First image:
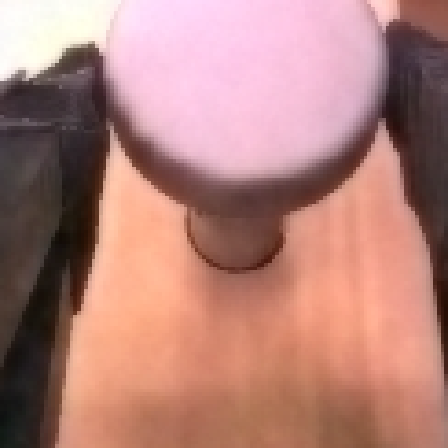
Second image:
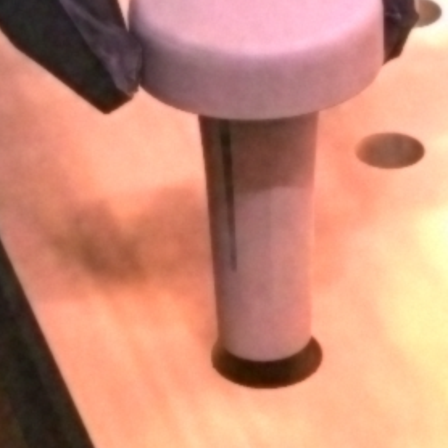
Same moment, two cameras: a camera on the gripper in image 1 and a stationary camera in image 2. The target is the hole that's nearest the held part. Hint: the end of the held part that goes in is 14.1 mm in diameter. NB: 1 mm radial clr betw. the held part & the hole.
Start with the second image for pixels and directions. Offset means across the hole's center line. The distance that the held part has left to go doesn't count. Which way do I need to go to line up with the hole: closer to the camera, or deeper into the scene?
Closer to the camera.
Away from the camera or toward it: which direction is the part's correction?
Toward the camera.
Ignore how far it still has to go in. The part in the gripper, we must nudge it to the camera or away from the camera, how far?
To the camera, 2 mm.
